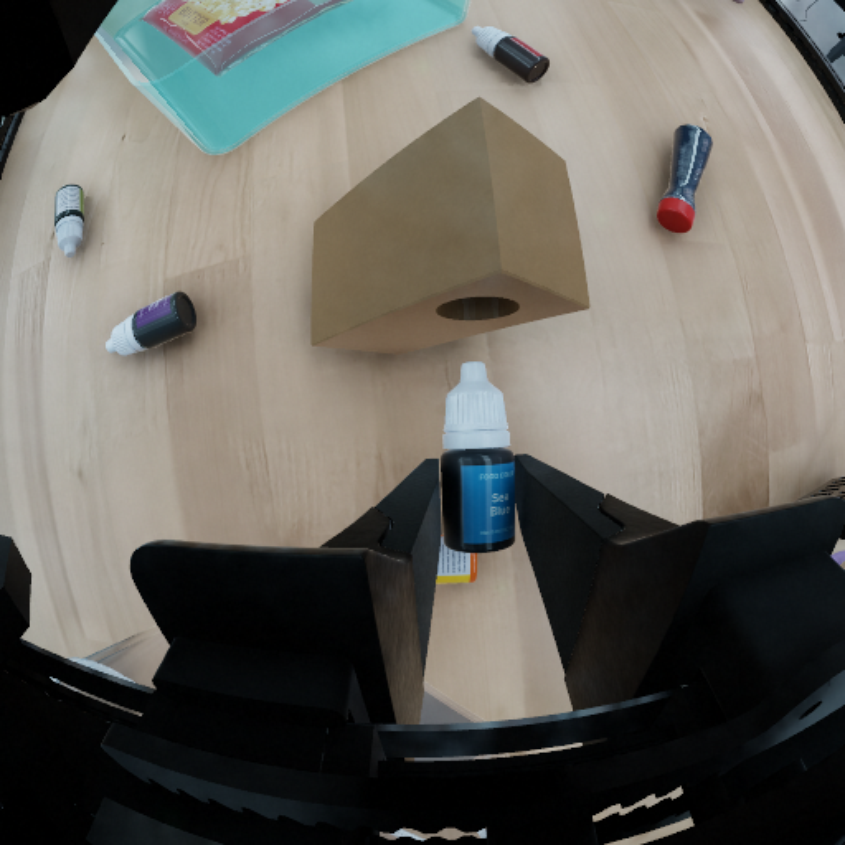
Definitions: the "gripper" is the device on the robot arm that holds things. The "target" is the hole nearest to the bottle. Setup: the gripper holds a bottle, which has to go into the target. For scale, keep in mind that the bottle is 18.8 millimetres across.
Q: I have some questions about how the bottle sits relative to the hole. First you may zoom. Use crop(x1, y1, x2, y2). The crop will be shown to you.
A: crop(260, 230, 700, 670)
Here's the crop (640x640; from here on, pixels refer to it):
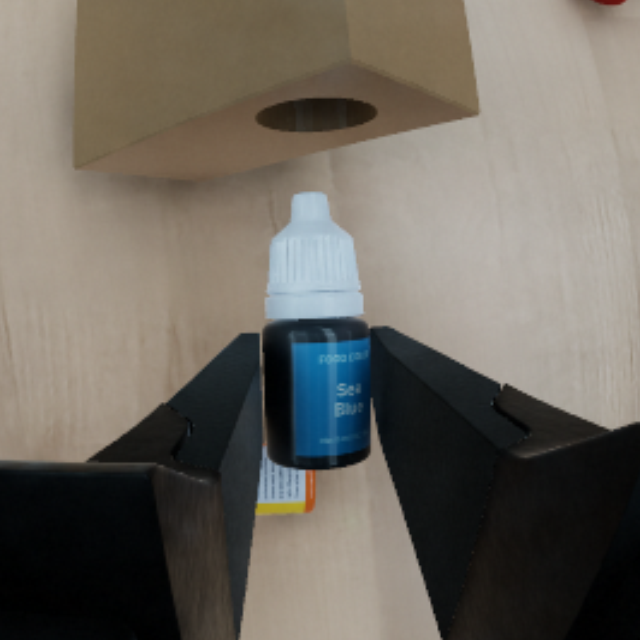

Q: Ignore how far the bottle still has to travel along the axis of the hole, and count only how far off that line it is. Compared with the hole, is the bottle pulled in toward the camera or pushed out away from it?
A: Pushed out

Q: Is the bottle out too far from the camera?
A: Yes

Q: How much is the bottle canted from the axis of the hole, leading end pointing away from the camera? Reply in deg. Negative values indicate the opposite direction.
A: 0

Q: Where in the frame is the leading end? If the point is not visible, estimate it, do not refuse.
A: [309, 194]

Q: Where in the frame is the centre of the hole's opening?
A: [316, 116]

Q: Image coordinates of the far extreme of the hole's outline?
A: [317, 131]

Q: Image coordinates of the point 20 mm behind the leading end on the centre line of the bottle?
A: [314, 307]

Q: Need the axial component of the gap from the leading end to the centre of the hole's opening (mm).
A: 13

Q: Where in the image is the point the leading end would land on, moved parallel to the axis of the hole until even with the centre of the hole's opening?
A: [305, 122]

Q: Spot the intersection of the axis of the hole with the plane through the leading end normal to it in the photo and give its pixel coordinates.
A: [321, 190]

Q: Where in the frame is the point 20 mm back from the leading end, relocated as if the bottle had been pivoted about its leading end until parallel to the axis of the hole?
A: [314, 307]
